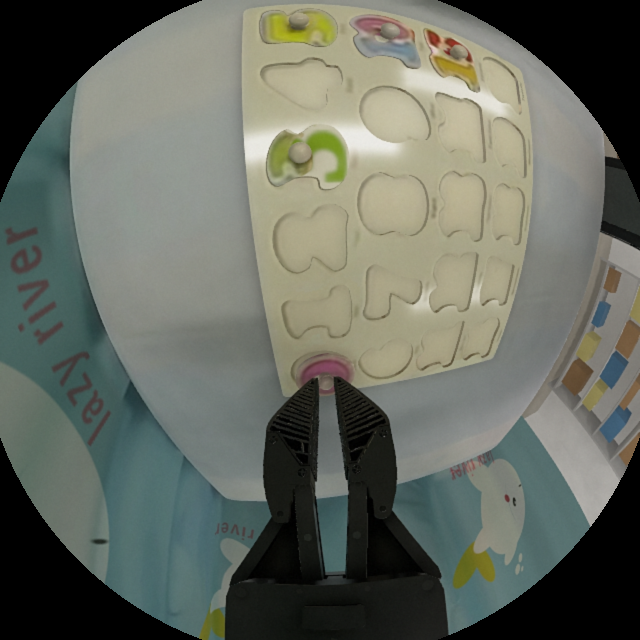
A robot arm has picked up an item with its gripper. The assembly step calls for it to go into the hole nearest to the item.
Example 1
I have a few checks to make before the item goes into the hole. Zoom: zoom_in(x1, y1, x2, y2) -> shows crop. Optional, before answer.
zoom_in(240, 310, 370, 440)
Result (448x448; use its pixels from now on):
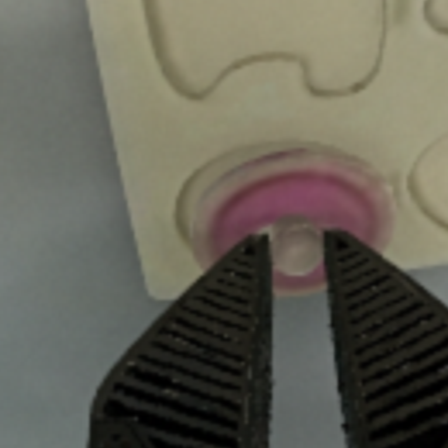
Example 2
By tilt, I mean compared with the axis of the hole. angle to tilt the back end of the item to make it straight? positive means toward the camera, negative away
-3°
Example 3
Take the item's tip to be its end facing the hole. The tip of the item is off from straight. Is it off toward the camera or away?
away
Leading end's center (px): (293, 225)
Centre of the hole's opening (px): (275, 211)
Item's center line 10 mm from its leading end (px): (301, 255)
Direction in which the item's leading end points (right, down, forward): [-0.14, -0.44, 0.89]
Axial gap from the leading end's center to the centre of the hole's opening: 5.3 mm
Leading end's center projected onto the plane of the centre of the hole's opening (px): (290, 209)
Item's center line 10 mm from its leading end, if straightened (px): (300, 257)
